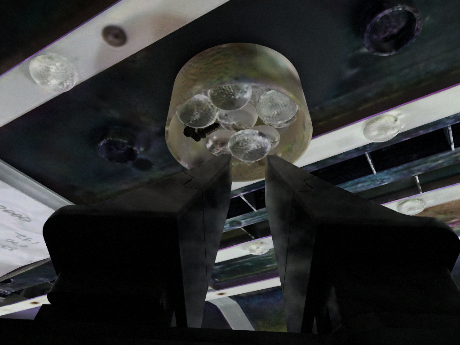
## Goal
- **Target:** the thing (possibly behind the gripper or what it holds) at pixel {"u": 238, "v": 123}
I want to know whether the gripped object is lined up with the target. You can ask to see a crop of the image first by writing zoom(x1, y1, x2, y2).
zoom(210, 70, 310, 170)
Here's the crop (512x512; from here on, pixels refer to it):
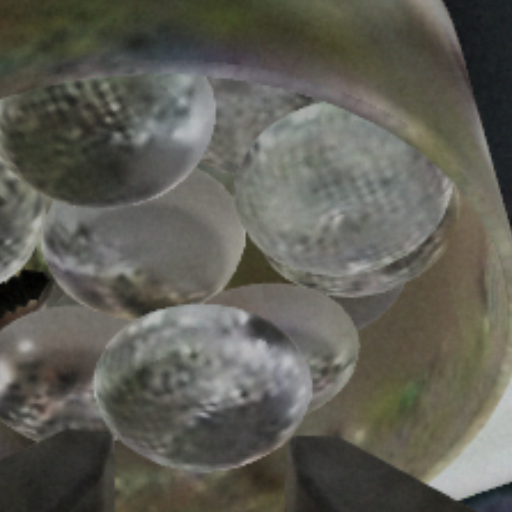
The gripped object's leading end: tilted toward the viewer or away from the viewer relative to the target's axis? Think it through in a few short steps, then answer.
If it were straight, the gripped object would be seen about 49° from end-on
It's seen about 47° from end-on
Its back end leans 49 - 47 = 2° toward the viewer, so its leading end points away from the viewer
Answer: Away
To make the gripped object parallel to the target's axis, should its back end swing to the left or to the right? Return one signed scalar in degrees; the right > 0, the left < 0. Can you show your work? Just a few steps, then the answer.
Leading end at (202, 379)
10 mm back along its center line: (199, 485)
If it were straight, that would be at (208, 488)
The difference has a component of 9.7 px to the left
At about 14.45 px/mm, that's 9.7 / 14.45 = 0.7 mm
Its back end leans asin(0.7 / 10) = 4° that way, so its leading end points to the right
Answer: 4
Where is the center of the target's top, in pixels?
(144, 272)
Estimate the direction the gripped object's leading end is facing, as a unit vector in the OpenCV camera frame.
[0.06, -0.78, 0.63]
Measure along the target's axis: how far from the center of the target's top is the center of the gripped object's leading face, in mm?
11.1 mm
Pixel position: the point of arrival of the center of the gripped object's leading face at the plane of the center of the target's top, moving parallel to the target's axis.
(196, 268)
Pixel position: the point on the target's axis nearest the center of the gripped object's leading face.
(148, 383)
